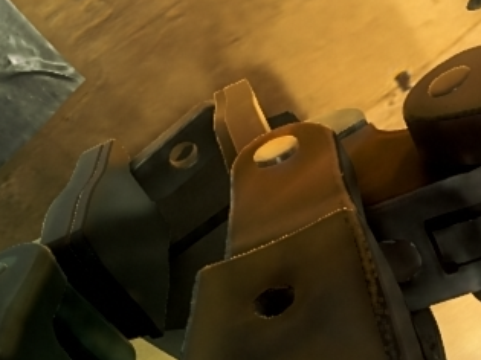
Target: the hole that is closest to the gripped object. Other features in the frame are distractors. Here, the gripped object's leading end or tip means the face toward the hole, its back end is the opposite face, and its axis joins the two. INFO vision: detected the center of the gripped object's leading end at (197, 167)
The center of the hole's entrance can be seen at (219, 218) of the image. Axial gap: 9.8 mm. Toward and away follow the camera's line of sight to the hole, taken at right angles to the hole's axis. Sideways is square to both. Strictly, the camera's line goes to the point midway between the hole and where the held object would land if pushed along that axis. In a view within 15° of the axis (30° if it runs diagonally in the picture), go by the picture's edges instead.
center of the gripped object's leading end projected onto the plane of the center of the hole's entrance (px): (224, 195)
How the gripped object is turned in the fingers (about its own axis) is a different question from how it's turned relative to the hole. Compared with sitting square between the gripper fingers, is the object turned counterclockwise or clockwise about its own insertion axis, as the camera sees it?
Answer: Counterclockwise
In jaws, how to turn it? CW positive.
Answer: +13°
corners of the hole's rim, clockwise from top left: (168, 247), (265, 175), (272, 185), (172, 259)
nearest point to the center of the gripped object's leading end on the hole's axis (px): (190, 190)
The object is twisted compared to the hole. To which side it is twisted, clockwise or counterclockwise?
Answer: Counterclockwise
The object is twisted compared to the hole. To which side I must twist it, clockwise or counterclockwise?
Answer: Clockwise
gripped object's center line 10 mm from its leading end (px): (165, 135)
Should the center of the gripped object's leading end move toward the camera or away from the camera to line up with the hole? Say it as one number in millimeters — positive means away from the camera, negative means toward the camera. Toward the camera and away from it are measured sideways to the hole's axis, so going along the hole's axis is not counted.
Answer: -3.8
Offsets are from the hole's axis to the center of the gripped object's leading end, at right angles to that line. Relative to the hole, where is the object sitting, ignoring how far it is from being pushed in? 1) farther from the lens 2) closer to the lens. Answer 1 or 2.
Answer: 1
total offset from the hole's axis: 5.5 mm
